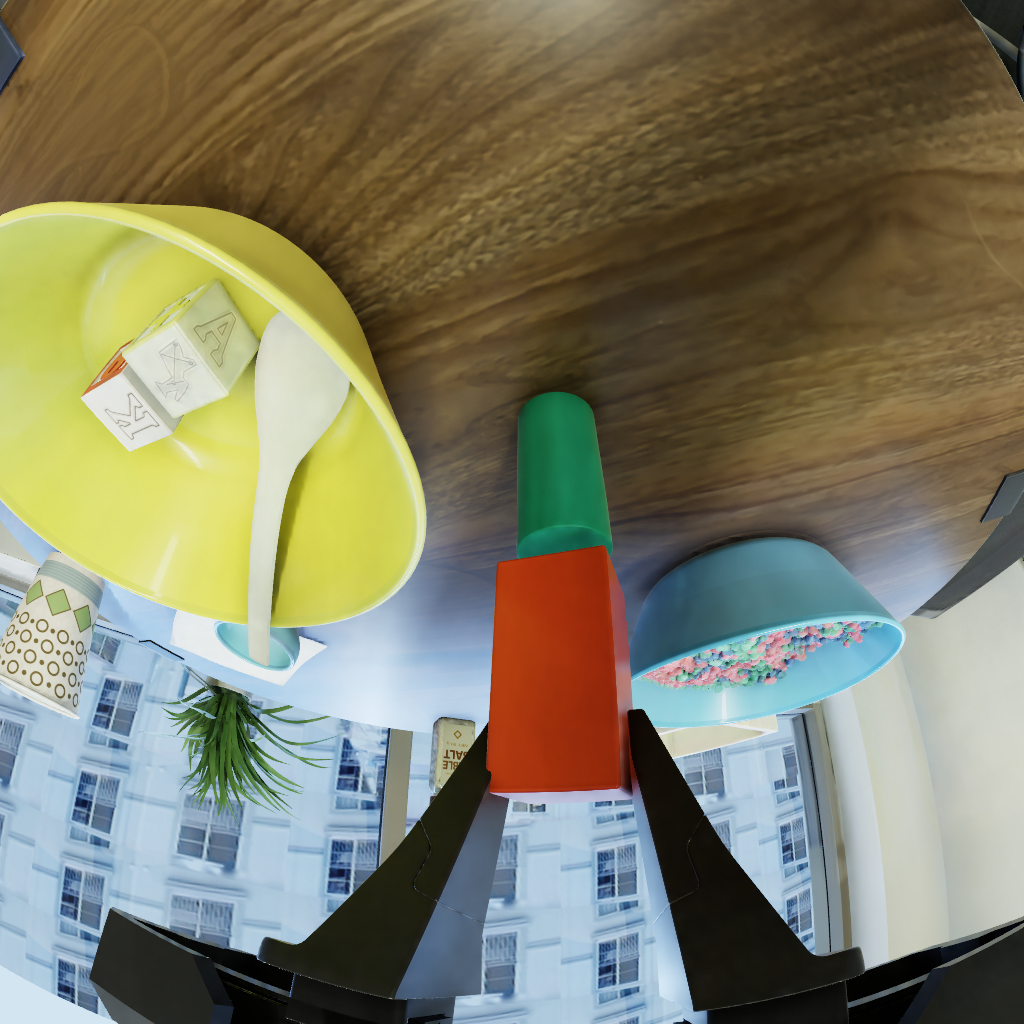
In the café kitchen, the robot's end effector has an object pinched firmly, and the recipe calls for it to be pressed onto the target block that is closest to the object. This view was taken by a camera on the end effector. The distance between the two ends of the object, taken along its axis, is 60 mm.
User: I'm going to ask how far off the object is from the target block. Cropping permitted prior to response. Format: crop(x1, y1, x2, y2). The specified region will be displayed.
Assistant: crop(330, 390, 820, 880)
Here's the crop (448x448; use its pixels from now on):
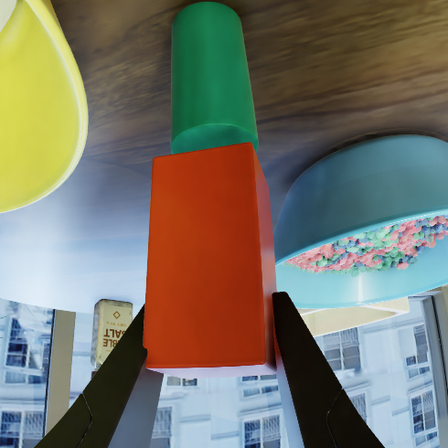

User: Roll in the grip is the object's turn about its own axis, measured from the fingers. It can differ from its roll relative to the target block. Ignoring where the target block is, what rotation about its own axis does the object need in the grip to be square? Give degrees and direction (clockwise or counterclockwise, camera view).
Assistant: 9.7° clockwise

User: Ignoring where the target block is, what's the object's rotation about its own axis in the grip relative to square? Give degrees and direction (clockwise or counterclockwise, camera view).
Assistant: 9.7° counterclockwise

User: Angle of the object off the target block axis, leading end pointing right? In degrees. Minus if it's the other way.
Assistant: +0.5

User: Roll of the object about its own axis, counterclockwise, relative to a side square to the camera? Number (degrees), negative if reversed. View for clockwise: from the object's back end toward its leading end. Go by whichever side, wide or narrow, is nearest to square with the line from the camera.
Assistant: +14.5

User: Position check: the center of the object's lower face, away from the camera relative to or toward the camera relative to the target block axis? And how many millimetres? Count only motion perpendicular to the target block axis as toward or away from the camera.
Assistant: toward, 3.2 mm

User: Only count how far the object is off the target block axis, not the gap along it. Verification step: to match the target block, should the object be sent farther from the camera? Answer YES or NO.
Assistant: YES

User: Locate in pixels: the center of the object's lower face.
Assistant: x=214, y=172

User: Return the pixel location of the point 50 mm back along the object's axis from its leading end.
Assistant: x=217, y=338

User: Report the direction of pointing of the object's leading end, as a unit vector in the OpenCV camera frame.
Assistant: [0.03, -0.80, 0.60]

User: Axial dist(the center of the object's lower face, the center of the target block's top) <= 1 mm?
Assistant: no

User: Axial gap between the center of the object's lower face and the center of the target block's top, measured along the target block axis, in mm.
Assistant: 10.4 mm

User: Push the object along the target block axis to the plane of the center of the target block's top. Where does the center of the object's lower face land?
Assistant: x=213, y=144
